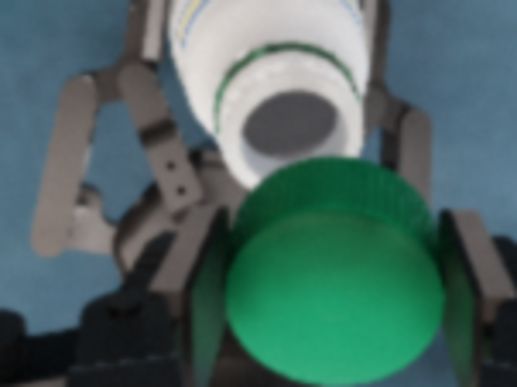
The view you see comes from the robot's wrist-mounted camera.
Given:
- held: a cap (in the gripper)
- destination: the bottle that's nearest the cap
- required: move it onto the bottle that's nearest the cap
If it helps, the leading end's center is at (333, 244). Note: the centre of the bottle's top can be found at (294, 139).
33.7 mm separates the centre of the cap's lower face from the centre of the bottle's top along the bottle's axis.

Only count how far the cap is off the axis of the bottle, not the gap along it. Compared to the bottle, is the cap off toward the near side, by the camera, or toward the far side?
Toward the far side, 6.8 mm.

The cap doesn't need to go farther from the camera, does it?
No, it doesn't.

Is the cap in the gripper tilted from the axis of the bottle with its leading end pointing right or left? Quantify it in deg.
right, 10°

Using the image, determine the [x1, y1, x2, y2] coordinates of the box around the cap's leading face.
[230, 154, 437, 327]

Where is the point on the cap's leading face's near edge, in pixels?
(311, 156)

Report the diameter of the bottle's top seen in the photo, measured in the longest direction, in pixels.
143 px

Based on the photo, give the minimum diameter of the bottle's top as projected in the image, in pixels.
125 px

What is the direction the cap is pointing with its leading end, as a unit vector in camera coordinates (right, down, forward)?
[0.03, -0.35, 0.94]

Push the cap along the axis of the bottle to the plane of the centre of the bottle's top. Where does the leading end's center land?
(310, 160)

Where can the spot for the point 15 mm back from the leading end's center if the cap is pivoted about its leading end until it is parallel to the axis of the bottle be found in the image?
(347, 294)

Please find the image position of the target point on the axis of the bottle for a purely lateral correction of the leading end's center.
(314, 221)
